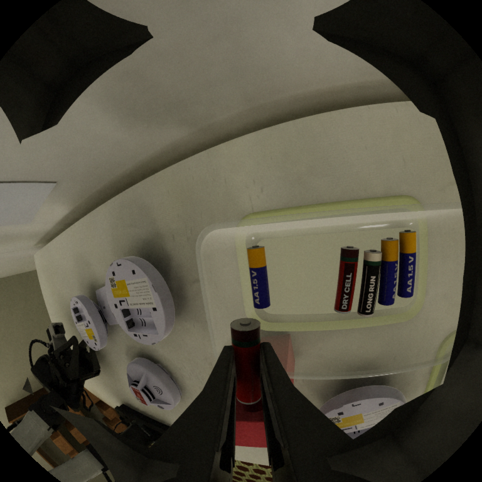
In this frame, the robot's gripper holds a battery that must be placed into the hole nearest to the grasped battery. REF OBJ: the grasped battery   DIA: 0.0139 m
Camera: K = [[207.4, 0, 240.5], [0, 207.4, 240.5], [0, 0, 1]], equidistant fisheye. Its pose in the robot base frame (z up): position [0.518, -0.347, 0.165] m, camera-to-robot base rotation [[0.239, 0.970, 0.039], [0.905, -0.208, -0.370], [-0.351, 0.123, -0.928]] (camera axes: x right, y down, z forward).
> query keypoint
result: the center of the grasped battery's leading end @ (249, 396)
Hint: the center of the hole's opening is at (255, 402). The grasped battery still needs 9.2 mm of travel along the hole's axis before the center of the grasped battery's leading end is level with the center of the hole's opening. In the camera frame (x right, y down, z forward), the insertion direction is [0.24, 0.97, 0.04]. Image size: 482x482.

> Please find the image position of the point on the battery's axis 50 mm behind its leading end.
(245, 321)
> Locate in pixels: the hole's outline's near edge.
(258, 411)
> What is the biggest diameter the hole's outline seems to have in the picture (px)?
28 px
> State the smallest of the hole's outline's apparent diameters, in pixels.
18 px
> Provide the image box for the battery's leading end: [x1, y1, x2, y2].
[236, 388, 261, 404]
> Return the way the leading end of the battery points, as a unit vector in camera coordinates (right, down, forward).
[0.05, 1.00, 0.06]
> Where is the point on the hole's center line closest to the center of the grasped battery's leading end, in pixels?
(251, 392)
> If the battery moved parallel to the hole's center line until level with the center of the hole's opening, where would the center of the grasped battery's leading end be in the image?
(252, 406)
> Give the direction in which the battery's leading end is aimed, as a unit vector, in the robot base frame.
[0.98, -0.18, 0.05]
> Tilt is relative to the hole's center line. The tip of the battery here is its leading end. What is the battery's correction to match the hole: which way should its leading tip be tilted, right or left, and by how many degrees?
Right, 11 degrees
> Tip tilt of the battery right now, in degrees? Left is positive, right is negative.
+11°
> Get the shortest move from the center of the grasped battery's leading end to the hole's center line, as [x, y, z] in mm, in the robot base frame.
[0.0, 0.6, -3.2]
